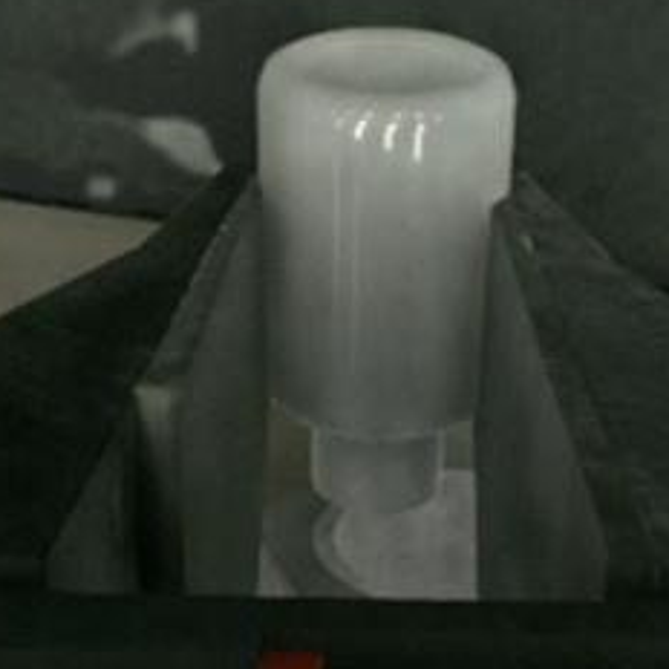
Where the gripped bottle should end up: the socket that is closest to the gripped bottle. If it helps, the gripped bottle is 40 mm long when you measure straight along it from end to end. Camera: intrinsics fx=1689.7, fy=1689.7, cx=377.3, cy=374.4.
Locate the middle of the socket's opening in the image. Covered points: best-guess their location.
[462, 536]
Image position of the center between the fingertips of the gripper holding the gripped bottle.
[377, 329]
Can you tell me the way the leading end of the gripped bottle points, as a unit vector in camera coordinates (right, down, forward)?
[-0.02, 0.87, 0.50]
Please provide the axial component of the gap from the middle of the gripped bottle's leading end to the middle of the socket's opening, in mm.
7.0
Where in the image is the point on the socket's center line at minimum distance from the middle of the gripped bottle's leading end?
[464, 470]
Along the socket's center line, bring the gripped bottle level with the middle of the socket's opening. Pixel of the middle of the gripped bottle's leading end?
[375, 544]
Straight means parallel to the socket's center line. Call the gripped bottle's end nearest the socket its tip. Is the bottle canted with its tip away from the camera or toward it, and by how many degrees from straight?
Tip away from the camera, 6°
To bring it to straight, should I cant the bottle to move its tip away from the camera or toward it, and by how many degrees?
Tip toward the camera, 6°
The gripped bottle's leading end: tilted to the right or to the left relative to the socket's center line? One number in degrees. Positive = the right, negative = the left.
-1
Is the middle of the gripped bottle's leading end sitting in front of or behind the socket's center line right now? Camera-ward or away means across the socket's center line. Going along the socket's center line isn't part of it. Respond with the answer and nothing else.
In front
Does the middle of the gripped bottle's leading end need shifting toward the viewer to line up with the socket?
No
